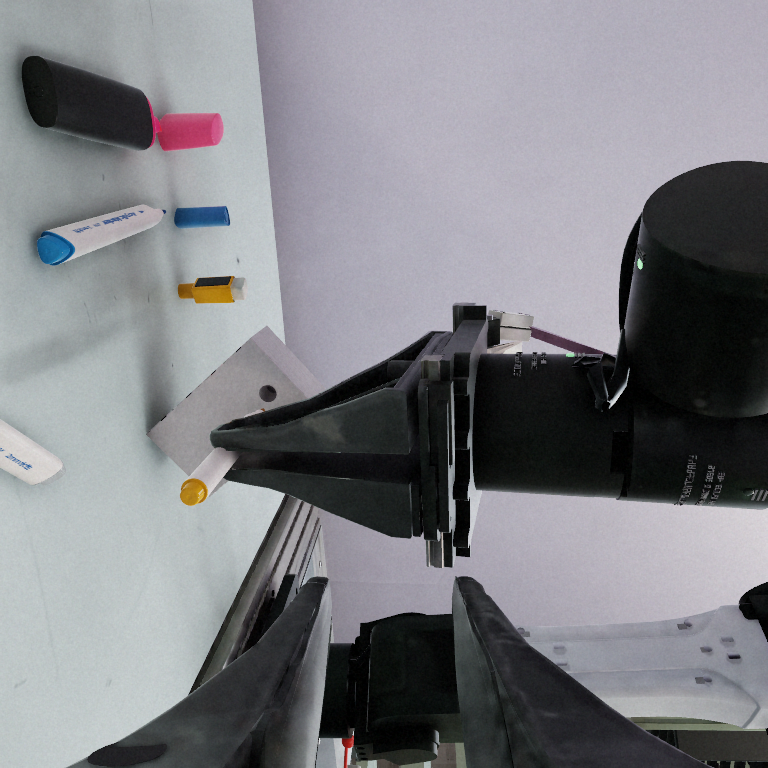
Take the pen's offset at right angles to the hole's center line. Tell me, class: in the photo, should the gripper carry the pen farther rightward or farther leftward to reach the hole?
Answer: It should carry it farther leftward.
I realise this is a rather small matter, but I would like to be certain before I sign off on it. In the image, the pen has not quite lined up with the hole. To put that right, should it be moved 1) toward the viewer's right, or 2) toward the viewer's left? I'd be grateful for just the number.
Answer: 2
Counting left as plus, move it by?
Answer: 2.7 mm
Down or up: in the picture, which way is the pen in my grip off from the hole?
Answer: down
